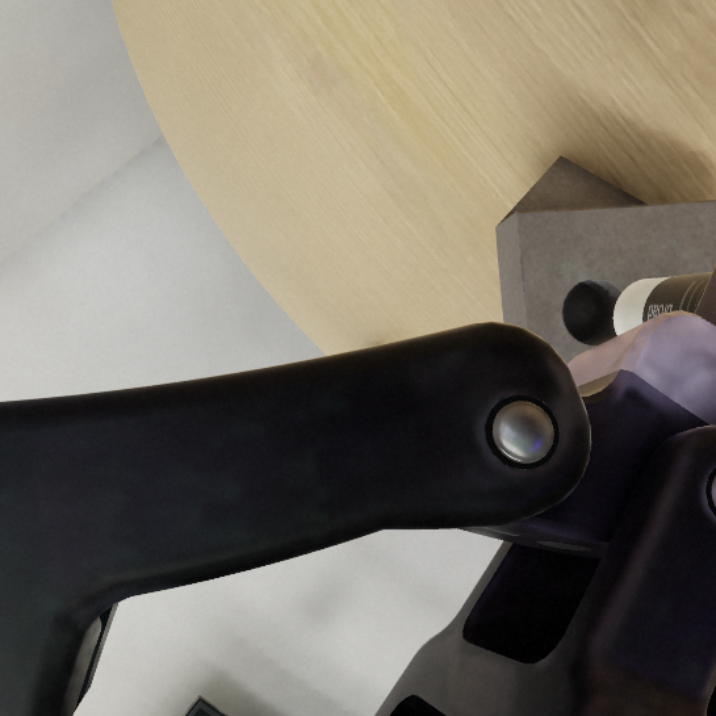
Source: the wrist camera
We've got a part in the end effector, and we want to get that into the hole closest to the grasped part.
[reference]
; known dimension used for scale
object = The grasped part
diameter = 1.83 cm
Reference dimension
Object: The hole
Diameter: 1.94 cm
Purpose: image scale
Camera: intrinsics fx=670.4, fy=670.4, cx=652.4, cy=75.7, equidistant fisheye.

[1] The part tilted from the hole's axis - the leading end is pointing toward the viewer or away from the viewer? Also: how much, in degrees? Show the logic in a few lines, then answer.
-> Leading end at [650, 317]
10 mm back along its center line: [668, 318]
If it were straight, that would be at [668, 318]
The difference has a component of 0.3 px away from the viewer
At about 4.35 px/mm, that's 0.3 / 4.35 = 0.1 mm
Its back end leans asin(0.1 / 10) = 1° that way, so its leading end points toward the viewer
Answer: 1 deg toward
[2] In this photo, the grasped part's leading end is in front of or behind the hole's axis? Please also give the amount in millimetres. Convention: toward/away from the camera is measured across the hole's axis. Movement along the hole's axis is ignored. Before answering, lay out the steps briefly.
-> Leading end at [650, 317], hole at [595, 312]
Gap along the axis ≈ 42.5 mm
Pushed straight in, it lands at [596, 316]
Its miss has a component of 1.3 px away from the viewer
Scale that way ≈ 3.37 px/mm
Offset = 1.3 / 3.37 = 0.4 mm
Answer: 0.4 mm behind
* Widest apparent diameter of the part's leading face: 79 px
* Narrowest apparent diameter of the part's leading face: 75 px
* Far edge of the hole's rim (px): [627, 313]
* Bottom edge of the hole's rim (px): [594, 345]
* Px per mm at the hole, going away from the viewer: 3.4
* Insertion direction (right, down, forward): [-0.36, 0.32, 0.87]
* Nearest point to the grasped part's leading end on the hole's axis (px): [649, 313]
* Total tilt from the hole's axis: 0 deg
